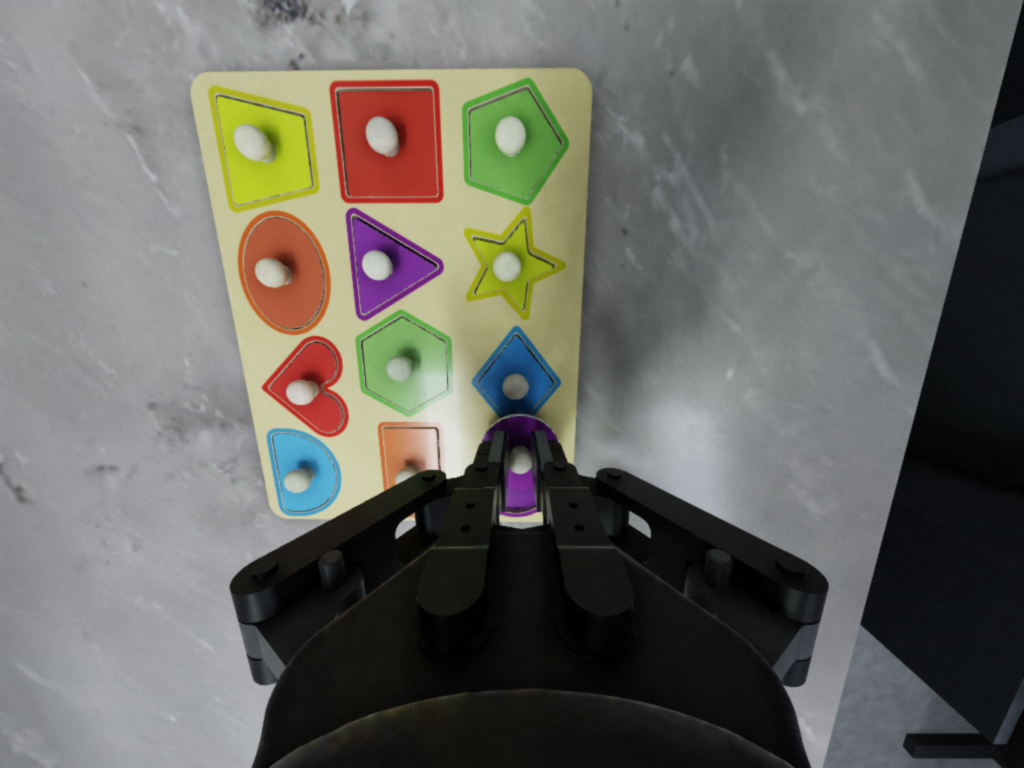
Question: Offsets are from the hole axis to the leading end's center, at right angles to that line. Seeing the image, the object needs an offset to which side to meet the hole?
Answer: The left
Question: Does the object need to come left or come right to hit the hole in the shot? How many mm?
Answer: Left, 2.5 mm
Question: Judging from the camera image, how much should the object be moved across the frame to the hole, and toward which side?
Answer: 2.5 mm toward the left
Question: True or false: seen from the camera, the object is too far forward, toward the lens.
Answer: True
